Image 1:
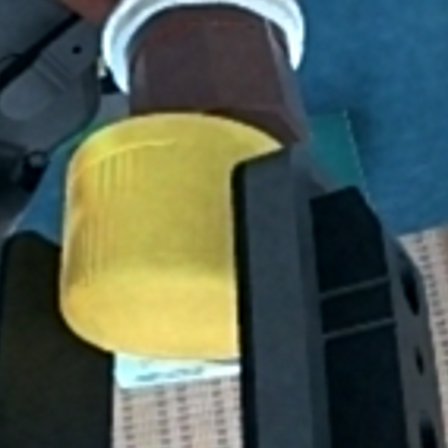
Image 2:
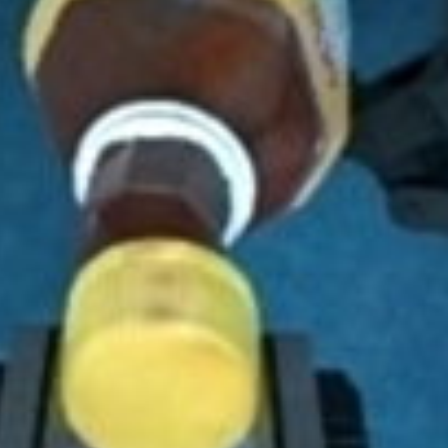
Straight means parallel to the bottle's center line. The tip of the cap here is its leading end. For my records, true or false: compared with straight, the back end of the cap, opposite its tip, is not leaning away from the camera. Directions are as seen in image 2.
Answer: False
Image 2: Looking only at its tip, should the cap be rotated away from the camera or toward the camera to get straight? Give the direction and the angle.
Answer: Away from the camera, 3.6°
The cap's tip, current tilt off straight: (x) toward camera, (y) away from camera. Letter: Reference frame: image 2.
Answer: x
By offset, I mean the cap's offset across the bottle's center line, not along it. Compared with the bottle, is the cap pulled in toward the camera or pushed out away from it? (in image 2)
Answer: Pushed out
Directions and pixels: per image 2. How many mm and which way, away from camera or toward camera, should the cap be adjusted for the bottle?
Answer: 7.5 mm toward the camera.
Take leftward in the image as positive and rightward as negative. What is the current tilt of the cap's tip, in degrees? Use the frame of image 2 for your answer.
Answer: 4.9°
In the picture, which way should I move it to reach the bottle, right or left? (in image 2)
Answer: left
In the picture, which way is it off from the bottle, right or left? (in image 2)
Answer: right
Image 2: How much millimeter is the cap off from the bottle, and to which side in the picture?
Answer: 3.4 mm to the right
